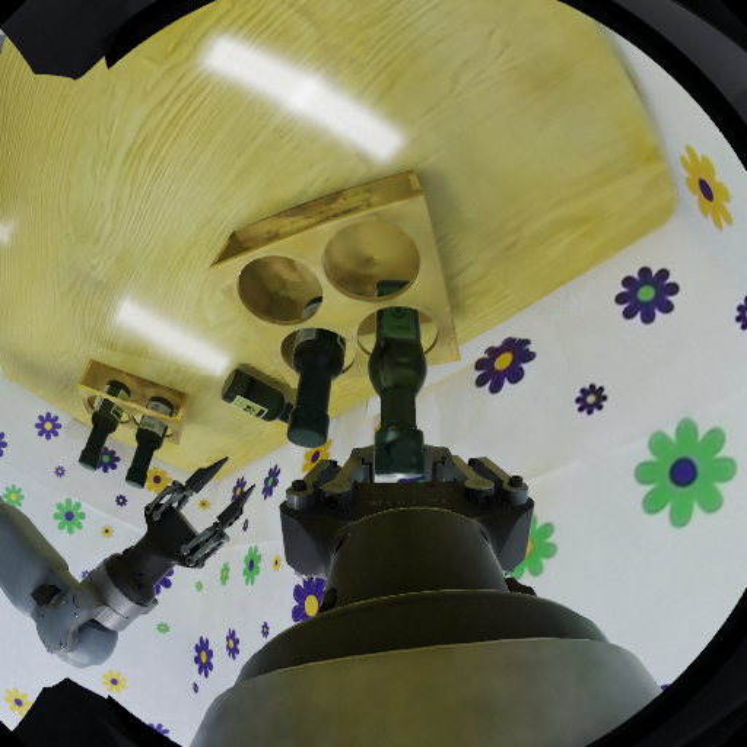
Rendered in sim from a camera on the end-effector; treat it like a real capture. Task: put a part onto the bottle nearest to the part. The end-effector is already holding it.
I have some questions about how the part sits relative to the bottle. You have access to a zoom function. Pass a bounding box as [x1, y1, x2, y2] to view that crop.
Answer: [340, 360, 490, 510]
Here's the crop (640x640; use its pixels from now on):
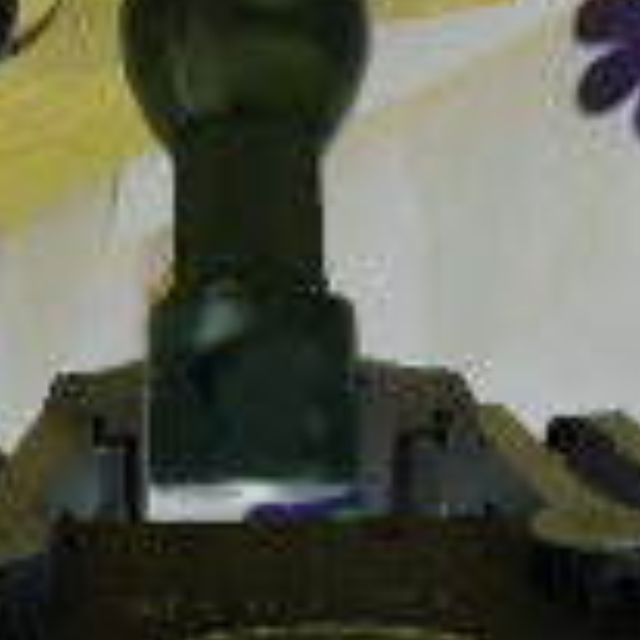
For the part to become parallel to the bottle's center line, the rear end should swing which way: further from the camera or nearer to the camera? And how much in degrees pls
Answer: Nearer, 15 deg
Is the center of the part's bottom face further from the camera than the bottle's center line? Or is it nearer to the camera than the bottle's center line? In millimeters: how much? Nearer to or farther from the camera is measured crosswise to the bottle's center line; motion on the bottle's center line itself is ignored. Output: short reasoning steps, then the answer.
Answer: Leading end at [251, 304], bottle at [252, 292]
Gap along the axis ≈ 10.8 mm
Pushed straight on, it lands at [250, 243]
Its miss has a component of 49.4 px nearer to the camera
Scale that way ≈ 3.21 px/mm
Offset = 49.4 / 3.21 = 15.4 mm
So: Nearer, 15.4 mm
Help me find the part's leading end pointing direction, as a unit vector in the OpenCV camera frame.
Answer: [0.01, -0.92, 0.40]
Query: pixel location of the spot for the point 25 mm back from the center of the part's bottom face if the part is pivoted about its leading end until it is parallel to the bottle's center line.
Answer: [254, 456]
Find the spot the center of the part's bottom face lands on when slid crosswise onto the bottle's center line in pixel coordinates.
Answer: [254, 351]
